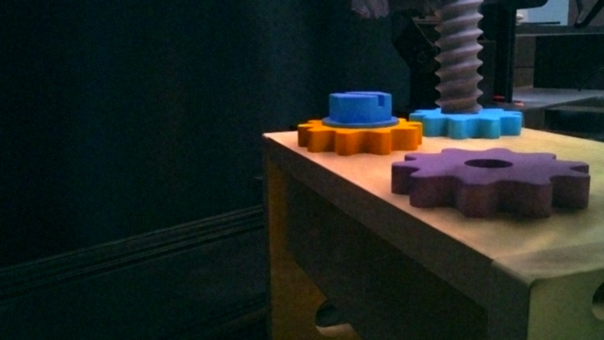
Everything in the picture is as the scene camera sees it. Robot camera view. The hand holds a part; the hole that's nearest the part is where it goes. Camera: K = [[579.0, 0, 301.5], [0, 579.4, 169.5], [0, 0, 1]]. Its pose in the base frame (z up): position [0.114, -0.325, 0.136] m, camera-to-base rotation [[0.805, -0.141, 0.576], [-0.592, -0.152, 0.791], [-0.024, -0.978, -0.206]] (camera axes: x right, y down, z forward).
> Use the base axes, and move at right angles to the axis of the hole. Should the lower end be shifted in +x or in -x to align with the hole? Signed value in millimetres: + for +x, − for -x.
+9
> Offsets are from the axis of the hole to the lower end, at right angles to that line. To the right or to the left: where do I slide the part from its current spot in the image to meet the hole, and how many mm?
To the right, 8 mm
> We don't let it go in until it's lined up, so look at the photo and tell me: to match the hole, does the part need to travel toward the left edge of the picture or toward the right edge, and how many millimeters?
Toward the right edge, 8 mm
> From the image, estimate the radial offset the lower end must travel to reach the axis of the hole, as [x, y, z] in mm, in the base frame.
[8.8, -3.1, 0.0]
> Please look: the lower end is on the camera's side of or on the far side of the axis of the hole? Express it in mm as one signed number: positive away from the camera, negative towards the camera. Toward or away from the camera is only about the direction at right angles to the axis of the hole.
-5
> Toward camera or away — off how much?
5 mm toward the camera.
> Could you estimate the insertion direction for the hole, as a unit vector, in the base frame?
[0.00, 0.00, -1.00]
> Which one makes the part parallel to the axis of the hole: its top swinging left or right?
right
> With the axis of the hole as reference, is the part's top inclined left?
yes
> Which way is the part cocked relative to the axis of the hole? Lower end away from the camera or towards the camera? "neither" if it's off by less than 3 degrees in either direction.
neither
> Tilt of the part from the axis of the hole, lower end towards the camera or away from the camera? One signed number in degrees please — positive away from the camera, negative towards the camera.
-1
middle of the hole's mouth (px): x=488, y=163
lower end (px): x=461, y=113
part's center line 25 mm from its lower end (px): x=461, y=19
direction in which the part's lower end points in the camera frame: [0.05, 0.98, 0.18]
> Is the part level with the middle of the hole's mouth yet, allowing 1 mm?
no
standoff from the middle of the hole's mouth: 15 mm
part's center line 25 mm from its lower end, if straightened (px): x=464, y=19
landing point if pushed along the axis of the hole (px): x=459, y=165
